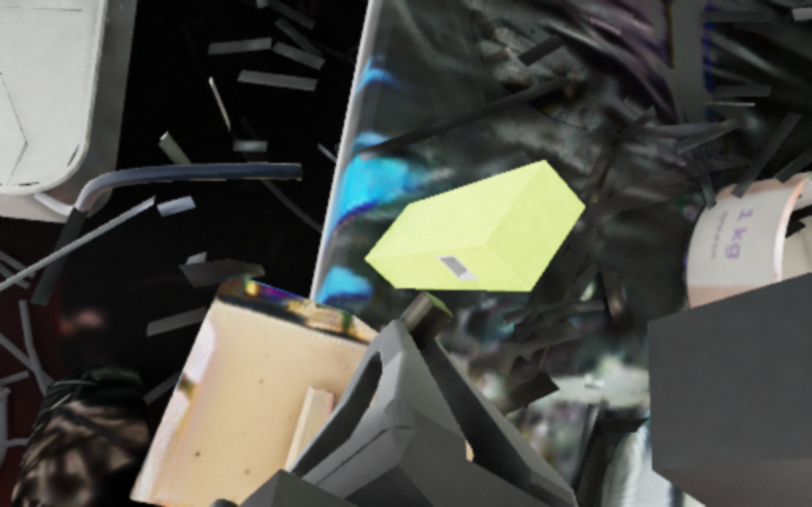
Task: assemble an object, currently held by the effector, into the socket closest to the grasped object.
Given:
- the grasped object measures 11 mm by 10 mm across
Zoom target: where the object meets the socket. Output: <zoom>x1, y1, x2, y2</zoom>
<zoom>360, 210, 520, 370</zoom>
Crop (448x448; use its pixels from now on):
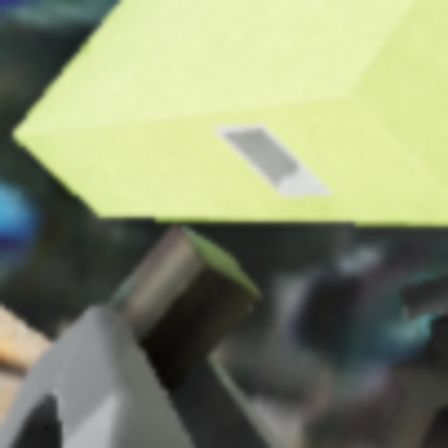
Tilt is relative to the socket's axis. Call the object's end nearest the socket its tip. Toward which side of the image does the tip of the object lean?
Right
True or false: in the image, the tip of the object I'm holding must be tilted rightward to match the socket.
False
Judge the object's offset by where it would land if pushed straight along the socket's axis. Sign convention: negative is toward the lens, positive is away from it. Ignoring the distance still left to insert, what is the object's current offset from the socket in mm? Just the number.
-3
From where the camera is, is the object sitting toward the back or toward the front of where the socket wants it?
front
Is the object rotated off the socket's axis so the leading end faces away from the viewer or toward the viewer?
toward
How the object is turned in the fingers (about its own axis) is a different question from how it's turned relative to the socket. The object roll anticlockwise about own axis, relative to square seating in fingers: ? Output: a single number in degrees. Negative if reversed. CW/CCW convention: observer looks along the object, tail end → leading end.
-14
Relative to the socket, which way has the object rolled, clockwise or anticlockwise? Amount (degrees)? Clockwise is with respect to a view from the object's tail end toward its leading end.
17° clockwise
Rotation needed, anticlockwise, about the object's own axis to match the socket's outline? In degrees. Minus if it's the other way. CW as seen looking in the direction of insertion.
17
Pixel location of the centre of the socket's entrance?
(271, 160)
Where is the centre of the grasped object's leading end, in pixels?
(218, 257)
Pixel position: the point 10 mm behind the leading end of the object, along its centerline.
(169, 316)
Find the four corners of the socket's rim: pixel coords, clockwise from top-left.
(220, 132), (262, 128), (324, 189), (280, 190)
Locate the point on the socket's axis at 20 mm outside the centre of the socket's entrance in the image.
(186, 278)
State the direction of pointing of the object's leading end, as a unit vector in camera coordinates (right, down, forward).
[0.62, -0.77, -0.16]
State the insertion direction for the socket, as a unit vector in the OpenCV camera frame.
[0.58, -0.75, 0.32]
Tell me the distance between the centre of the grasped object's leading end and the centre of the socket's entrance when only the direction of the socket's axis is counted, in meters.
0.016
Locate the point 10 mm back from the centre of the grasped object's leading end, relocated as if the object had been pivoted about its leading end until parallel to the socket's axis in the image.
(173, 320)
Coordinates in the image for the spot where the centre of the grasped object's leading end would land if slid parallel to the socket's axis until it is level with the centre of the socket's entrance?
(287, 161)
